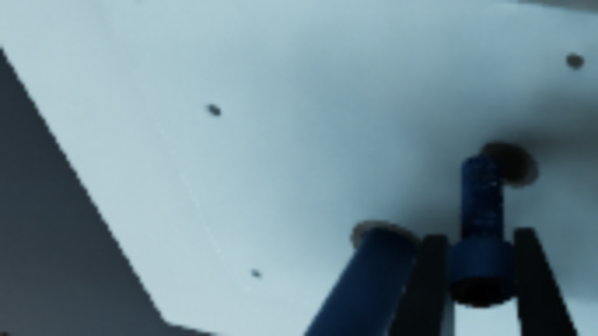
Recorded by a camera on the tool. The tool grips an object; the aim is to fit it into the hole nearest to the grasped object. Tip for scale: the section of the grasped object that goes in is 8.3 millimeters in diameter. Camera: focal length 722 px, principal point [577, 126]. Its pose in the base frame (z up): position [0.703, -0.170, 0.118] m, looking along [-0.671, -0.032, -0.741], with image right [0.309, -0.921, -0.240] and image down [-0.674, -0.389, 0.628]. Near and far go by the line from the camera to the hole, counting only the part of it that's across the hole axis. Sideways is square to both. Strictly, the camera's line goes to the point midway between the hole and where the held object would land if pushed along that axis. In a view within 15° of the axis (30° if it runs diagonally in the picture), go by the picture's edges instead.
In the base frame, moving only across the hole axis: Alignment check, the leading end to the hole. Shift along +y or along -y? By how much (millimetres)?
-y, 4.9 mm
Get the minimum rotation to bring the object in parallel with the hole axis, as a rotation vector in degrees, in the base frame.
[-21, 4, 0]
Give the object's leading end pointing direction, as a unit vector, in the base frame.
[0.07, 0.36, -0.93]
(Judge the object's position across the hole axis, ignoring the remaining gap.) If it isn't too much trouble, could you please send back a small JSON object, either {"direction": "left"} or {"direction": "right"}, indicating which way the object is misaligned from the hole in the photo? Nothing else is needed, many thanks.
{"direction": "left"}
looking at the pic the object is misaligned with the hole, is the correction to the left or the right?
to the right
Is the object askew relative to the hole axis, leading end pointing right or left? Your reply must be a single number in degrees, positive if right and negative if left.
-22
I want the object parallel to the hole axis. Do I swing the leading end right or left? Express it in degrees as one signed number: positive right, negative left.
22
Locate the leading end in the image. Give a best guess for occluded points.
[481, 165]
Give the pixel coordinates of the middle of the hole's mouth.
[508, 165]
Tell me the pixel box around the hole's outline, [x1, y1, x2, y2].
[487, 149, 528, 181]
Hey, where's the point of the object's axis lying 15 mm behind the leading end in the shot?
[482, 229]
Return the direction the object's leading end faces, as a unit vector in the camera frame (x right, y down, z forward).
[-0.09, -0.77, 0.63]
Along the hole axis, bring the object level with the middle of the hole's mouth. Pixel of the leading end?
[487, 154]
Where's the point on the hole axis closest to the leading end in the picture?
[503, 176]
